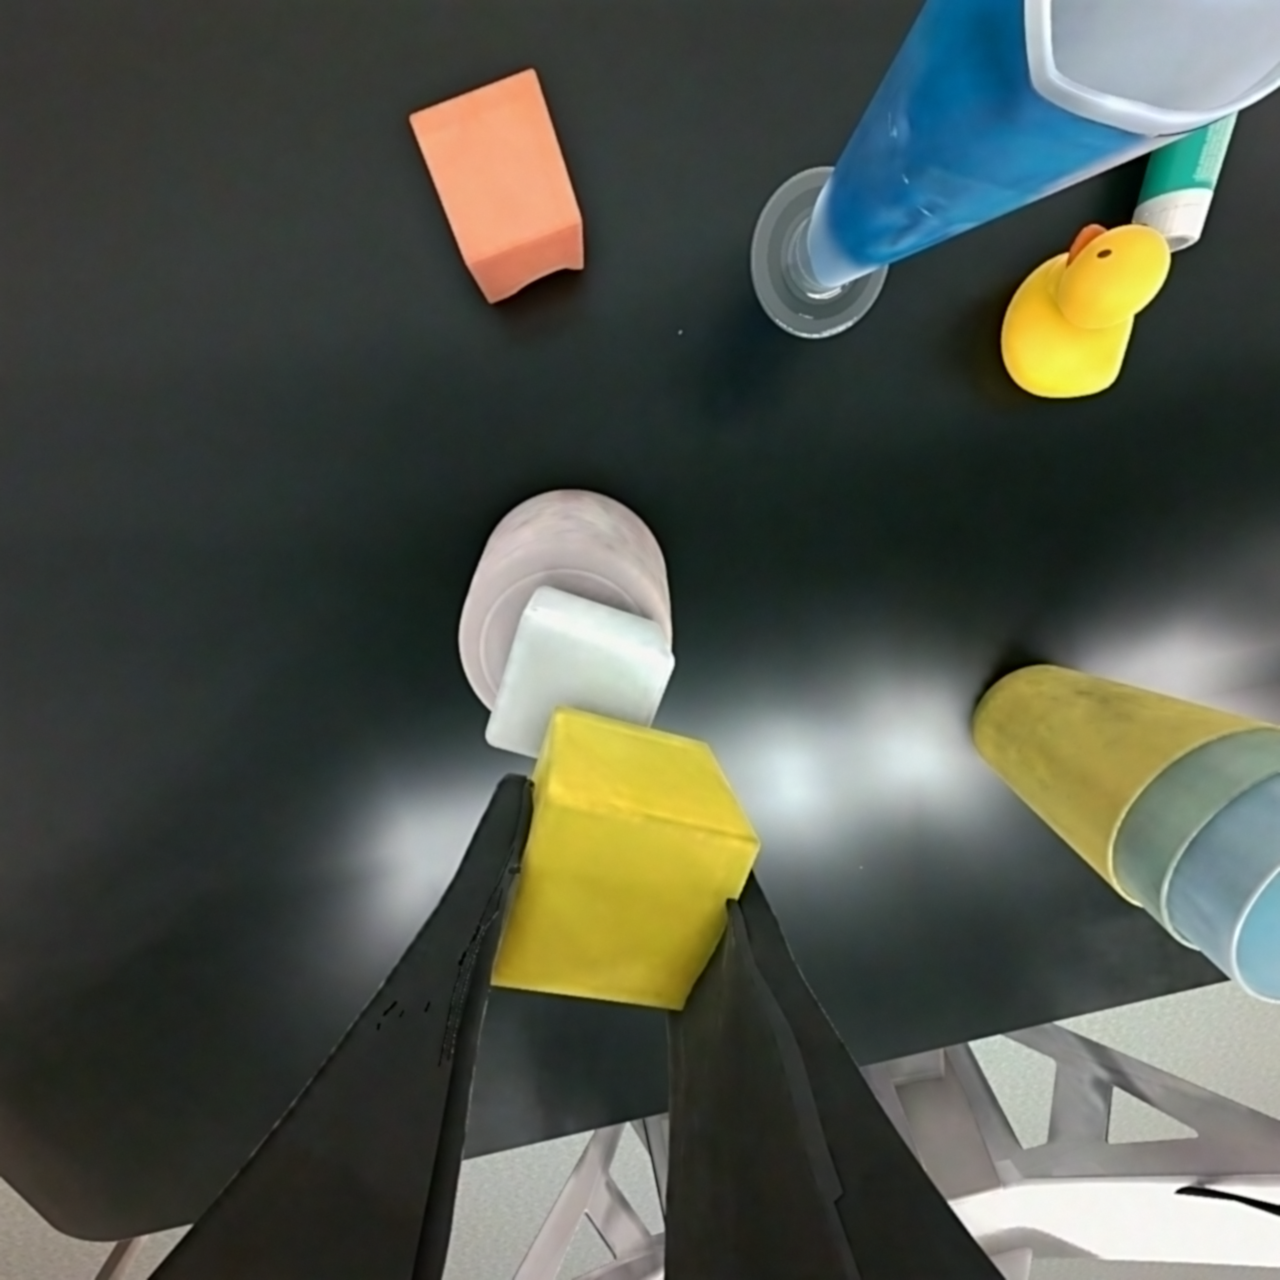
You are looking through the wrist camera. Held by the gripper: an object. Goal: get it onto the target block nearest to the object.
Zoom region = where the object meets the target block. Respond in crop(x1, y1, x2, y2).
crop(340, 470, 860, 990)
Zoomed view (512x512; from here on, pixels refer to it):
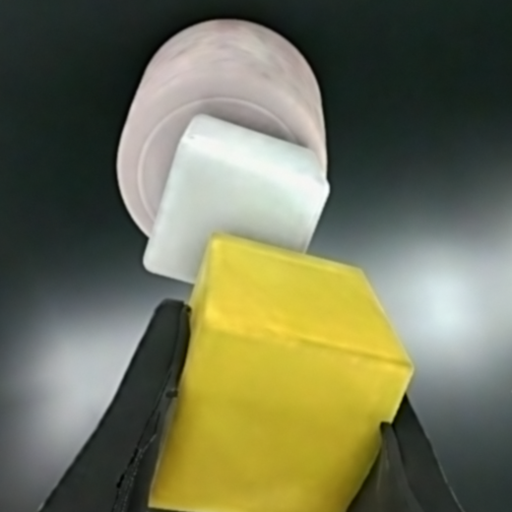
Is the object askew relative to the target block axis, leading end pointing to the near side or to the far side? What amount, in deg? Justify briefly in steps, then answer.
If it were straight, the object would be seen about 35° from end-on
It's seen about 33° from end-on
Its rear end leans 35 - 33 = 2° to the near side, so its leading end points to the far side
Final answer: 2 degrees to the far side
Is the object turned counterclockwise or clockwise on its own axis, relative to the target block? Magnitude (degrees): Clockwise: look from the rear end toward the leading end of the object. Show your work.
Across its leading end, its midline runs from [189, 301] to [336, 334]
Matched to the target block, that would run from [190, 299] to [335, 336]
So it's rolled about 2° counterclockwise
Final answer: 2 degrees counterclockwise
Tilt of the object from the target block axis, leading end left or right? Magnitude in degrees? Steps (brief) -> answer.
Leading end at [265, 318]
30 mm back along its center line: [276, 420]
If it were straight, that would be at [271, 427]
The difference has a component of 5.0 px right
At about 6.06 px/mm, that's 5.0 / 6.06 = 0.8 mm
Its rear end leans asin(0.8 / 30) = 2° that way, so its leading end points left
Final answer: 2 degrees left
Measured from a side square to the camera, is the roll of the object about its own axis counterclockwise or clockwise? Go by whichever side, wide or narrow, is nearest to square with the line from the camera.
Clockwise
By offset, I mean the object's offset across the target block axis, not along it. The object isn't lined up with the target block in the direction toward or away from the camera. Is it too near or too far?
Too far
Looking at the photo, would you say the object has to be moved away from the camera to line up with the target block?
No
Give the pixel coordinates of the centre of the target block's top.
[236, 231]
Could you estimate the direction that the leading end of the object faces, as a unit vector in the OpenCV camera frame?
[-0.12, -0.27, 0.96]
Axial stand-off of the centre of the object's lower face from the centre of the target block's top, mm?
3.1 mm
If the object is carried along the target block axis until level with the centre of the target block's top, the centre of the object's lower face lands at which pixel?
[264, 310]
